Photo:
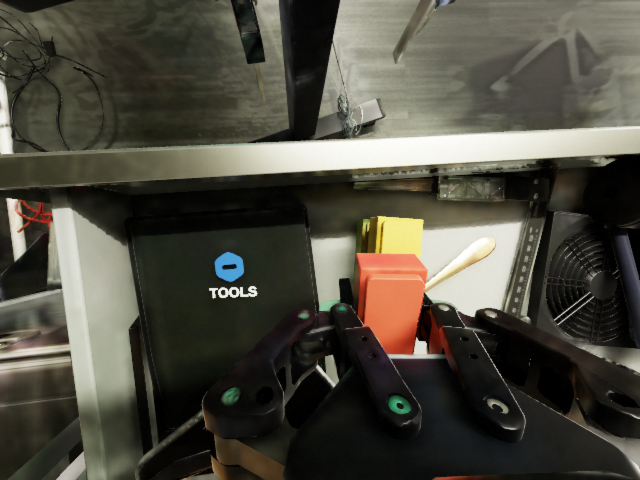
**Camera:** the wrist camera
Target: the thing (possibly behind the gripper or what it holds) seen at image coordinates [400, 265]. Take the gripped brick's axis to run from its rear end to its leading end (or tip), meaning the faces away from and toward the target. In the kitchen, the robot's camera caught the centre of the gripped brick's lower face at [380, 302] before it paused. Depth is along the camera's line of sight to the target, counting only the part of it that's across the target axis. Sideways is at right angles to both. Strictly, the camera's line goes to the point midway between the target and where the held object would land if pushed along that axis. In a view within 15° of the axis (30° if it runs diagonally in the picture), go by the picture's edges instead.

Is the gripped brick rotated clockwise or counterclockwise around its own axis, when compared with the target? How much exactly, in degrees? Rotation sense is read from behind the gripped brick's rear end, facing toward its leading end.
counterclockwise, 4°

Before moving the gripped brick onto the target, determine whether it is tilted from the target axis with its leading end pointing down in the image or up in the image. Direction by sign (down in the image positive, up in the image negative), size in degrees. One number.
-19

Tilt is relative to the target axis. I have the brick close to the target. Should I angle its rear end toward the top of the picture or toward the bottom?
Top

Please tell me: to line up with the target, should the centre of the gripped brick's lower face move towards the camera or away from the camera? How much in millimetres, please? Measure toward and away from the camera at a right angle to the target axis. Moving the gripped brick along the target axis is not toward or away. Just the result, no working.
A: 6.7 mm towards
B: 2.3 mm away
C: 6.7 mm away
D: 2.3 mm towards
C

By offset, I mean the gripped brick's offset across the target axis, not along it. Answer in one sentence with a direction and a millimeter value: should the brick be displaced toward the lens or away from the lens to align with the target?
It should be displaced 6.7 mm away from the lens.

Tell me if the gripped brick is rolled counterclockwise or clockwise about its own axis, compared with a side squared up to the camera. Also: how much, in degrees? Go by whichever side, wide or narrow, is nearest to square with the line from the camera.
clockwise, 20°
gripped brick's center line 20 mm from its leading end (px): [388, 325]
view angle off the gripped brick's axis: 36°
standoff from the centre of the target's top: 16.8 mm
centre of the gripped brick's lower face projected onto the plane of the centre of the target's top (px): [372, 295]
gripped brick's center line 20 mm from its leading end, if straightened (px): [393, 314]
